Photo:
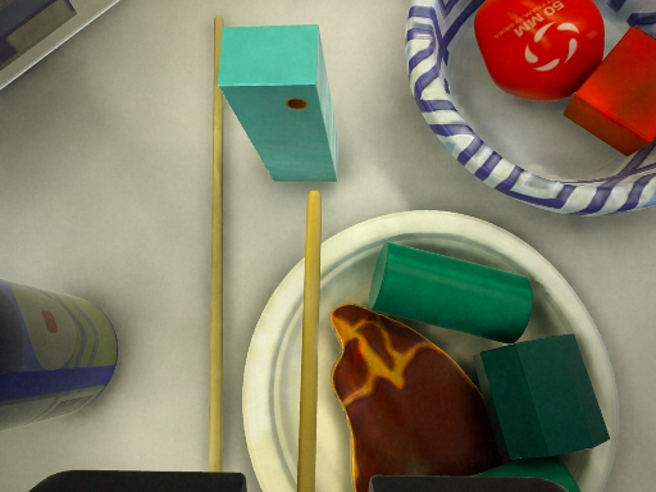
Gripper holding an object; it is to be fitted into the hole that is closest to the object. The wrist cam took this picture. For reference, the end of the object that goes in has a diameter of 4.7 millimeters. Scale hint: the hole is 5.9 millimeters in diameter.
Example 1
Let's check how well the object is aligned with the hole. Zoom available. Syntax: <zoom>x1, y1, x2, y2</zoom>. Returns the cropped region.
<zoom>160, 30, 420, 290</zoom>
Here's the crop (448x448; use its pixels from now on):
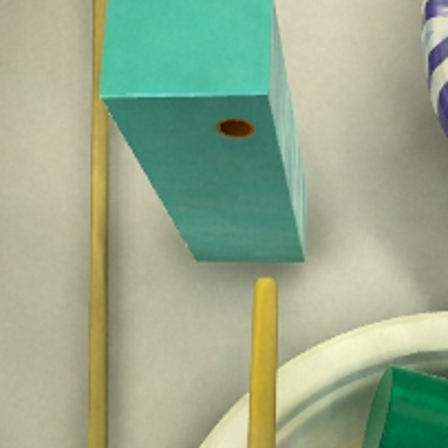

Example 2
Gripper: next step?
Shift the object 7.1 mm left and 2.1 mm closer to the camera. Then push it straight in.
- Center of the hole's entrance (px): (235, 128)
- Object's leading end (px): (266, 280)
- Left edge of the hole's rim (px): (219, 127)
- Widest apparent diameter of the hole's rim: 32 px
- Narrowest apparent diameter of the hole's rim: 16 px
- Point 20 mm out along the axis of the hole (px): (229, 228)
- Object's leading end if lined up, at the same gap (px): (227, 274)
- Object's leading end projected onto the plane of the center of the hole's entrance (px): (272, 135)
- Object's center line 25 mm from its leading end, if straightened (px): (260, 414)
